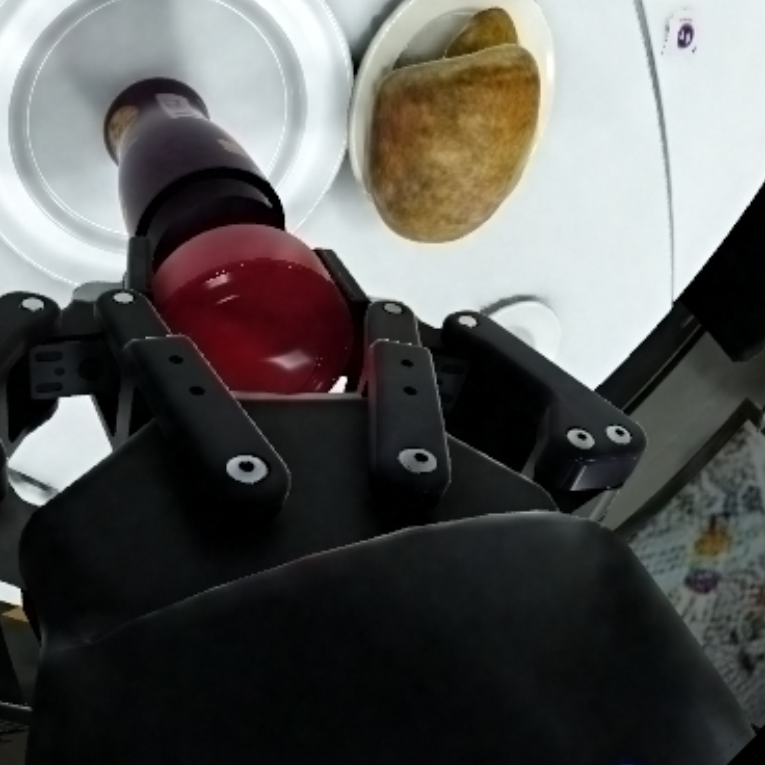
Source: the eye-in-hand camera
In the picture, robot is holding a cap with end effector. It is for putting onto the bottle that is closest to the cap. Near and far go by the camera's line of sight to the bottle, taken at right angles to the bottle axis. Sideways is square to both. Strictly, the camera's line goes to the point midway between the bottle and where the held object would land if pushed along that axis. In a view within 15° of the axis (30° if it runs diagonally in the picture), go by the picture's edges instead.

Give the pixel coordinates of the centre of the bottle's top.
(222, 258)
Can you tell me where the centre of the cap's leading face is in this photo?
(239, 310)
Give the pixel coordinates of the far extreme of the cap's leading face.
(269, 376)
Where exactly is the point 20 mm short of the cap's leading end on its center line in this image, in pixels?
(250, 353)
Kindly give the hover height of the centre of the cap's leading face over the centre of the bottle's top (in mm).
24 mm
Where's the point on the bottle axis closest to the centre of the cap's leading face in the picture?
(246, 307)
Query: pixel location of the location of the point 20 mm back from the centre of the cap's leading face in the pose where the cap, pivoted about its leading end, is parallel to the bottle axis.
(263, 361)
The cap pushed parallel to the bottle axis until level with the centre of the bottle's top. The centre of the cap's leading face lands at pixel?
(215, 260)
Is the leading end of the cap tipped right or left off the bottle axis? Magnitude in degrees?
Right, 5°
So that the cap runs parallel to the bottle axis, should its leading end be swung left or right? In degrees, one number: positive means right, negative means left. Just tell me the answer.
-5
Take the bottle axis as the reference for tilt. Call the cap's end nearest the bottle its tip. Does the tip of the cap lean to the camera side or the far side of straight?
It leans to the far side, by 12°.
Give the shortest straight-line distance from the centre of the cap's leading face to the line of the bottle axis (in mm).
2 mm
